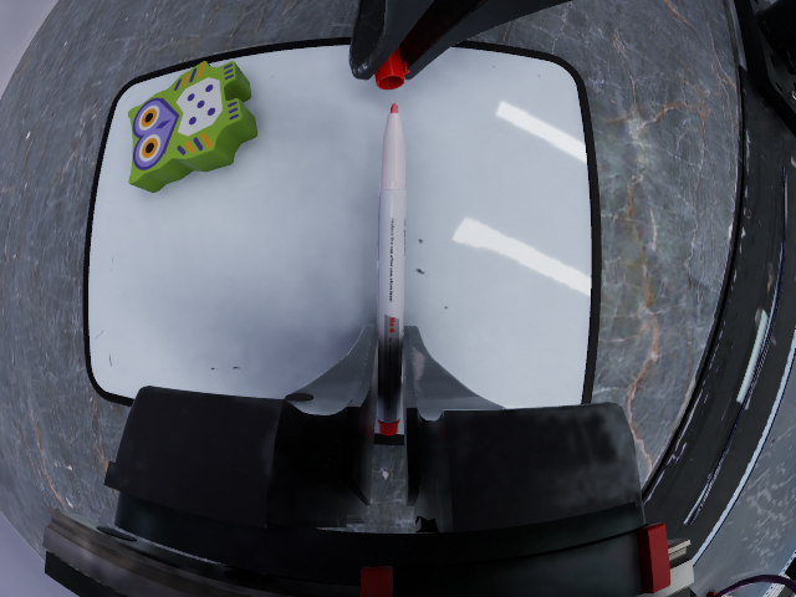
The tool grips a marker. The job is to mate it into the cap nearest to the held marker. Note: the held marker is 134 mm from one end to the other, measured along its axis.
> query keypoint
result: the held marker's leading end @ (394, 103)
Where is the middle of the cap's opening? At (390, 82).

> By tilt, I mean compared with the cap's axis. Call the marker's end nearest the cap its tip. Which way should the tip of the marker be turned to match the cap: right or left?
Left
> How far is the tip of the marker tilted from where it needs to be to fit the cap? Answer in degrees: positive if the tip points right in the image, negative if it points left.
+11°
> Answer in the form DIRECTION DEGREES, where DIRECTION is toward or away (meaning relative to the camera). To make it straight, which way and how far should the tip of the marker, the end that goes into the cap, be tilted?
away 12
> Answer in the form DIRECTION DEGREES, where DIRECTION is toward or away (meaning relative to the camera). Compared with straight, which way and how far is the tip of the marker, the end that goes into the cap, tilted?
toward 12
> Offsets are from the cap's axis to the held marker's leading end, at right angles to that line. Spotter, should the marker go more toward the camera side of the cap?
Yes
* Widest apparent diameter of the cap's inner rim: 24 px
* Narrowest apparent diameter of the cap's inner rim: 12 px
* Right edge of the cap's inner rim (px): (402, 80)
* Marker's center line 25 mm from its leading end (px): (393, 169)
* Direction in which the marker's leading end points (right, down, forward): [0.02, -0.97, -0.26]
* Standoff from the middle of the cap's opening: 7.8 mm
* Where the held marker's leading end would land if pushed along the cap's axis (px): (391, 86)
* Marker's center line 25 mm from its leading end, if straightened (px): (405, 165)
